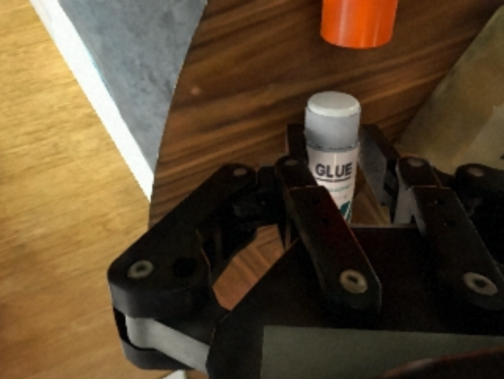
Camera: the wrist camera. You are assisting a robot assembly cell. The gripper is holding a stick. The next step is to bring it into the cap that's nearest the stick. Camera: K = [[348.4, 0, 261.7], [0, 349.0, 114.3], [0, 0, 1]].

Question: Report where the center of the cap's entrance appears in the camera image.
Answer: (355, 34)
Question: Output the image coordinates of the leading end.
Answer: (333, 99)
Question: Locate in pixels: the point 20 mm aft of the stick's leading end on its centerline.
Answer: (330, 138)
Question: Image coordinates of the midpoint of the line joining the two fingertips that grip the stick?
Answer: (328, 141)
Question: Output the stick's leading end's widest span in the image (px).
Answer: 51
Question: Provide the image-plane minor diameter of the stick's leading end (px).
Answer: 19
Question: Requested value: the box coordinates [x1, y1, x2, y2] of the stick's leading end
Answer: [308, 90, 359, 109]
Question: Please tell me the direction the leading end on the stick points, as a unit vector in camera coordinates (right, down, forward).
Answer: [-0.02, -0.91, -0.42]
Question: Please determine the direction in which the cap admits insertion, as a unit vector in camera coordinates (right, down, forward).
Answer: [-0.03, -0.84, -0.55]
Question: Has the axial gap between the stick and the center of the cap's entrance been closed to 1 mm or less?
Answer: No
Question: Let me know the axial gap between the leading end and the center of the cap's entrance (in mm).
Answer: 30
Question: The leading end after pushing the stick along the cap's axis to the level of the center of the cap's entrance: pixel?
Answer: (339, 34)
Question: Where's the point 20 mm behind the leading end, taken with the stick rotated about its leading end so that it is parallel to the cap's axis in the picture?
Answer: (330, 135)
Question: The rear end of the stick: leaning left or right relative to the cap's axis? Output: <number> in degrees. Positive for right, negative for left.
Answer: 1
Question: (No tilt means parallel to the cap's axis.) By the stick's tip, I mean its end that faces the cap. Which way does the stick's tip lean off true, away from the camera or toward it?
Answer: Away
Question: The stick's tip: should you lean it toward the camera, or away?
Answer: toward
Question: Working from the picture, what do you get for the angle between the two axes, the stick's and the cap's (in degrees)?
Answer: 8
